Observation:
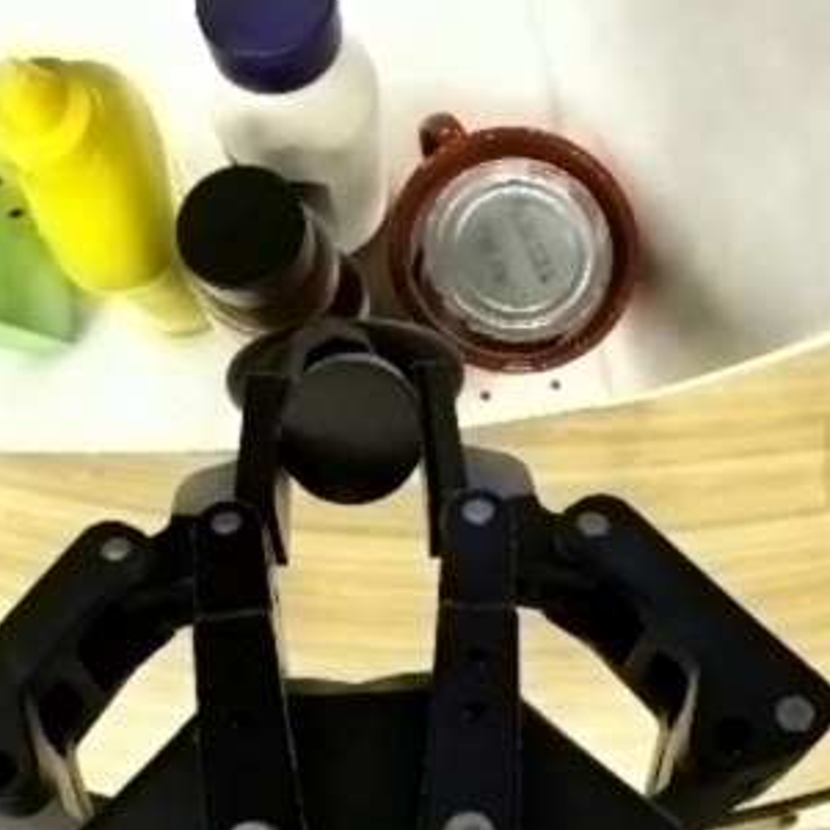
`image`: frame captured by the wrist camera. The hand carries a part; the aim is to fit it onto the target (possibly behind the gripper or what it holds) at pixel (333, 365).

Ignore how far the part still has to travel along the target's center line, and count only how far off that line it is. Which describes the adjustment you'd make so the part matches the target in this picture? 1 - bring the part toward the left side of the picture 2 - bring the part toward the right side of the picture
1
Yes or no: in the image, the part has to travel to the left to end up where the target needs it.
Yes
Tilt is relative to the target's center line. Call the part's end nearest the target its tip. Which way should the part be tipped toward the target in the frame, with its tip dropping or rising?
dropping
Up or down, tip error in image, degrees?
Up 9°
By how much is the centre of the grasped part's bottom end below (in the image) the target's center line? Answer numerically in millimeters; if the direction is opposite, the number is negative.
13.2
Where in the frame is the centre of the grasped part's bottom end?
(352, 417)
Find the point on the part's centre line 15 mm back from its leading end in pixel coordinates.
(351, 425)
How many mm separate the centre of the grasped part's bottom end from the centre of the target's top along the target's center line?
Hard to tell when looking along the axis: roughly 0 to 20 mm. A look from the side would settle it.
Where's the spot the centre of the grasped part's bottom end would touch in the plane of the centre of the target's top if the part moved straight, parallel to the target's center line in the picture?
(354, 419)
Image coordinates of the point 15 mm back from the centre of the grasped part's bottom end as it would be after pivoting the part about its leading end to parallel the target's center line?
(347, 413)
